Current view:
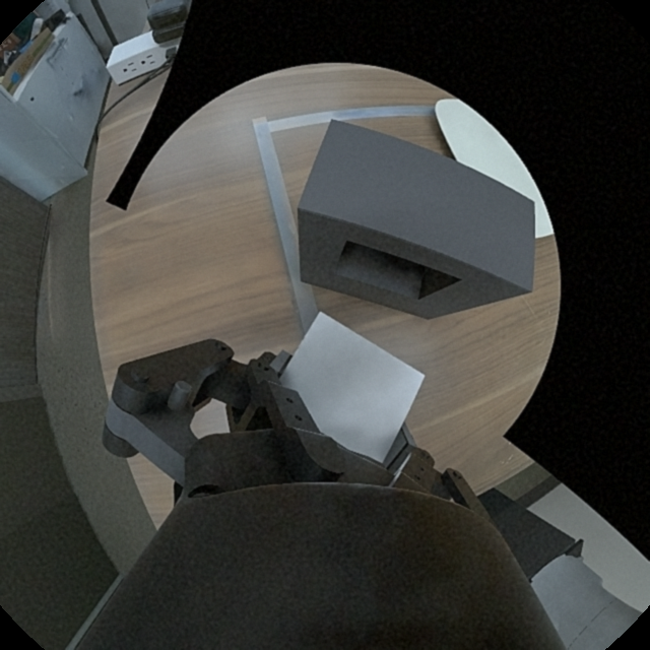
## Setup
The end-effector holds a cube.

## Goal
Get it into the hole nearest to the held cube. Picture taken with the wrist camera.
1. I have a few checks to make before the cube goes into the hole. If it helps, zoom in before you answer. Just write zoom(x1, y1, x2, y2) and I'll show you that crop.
zoom(260, 210, 540, 490)
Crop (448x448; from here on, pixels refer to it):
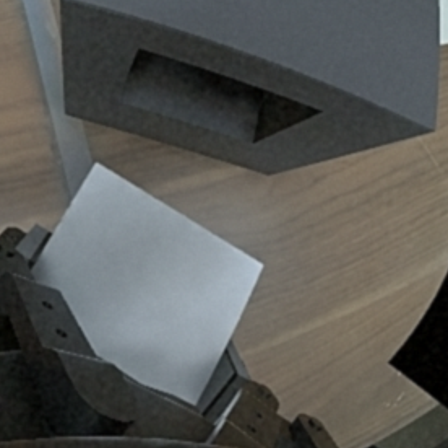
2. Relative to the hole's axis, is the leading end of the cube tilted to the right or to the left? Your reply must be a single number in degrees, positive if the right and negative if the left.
12.2
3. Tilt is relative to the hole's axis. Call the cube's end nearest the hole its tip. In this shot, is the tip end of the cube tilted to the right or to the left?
It's tilted to the right.
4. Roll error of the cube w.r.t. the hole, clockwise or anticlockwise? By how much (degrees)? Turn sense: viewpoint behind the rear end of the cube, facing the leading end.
Clockwise, 2.6 degrees
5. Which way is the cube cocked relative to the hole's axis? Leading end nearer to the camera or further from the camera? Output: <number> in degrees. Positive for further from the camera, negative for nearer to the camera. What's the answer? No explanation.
14.4
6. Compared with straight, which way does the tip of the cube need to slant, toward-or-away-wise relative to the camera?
Toward the camera
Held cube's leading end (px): [154, 230]
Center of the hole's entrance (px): [207, 104]
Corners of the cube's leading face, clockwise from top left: [96, 161], [264, 264], [193, 276], [71, 203]
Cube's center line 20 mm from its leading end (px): [130, 275]
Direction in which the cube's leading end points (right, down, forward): [0.48, -0.82, 0.30]
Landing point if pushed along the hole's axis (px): [187, 104]
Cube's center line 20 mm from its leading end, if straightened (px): [140, 280]
